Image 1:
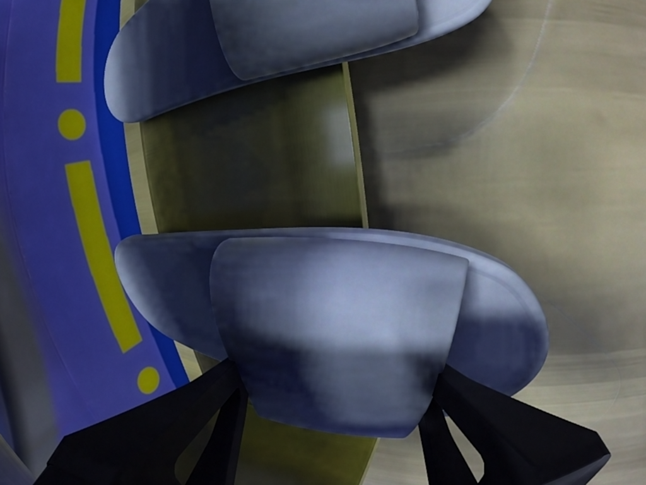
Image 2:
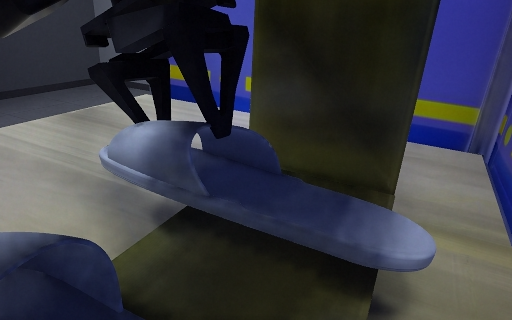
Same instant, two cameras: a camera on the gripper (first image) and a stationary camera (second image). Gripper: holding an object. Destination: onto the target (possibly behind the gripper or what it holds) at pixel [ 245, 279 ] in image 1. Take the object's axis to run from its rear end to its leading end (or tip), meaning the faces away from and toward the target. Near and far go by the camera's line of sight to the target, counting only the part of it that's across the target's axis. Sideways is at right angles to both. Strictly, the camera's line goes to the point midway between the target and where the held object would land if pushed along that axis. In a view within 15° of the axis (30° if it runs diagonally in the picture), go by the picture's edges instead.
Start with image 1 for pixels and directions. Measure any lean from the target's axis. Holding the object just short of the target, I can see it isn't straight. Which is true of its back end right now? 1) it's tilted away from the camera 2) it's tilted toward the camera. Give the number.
1
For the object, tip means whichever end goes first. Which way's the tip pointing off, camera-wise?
Toward the camera.
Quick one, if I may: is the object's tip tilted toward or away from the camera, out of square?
Toward
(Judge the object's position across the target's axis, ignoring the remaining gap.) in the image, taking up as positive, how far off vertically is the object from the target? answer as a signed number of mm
-23.4 mm
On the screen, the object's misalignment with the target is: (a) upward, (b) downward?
(b) downward
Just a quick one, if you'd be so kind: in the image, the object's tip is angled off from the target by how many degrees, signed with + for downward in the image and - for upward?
-8°
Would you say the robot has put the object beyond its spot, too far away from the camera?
No
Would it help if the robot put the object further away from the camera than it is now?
Yes
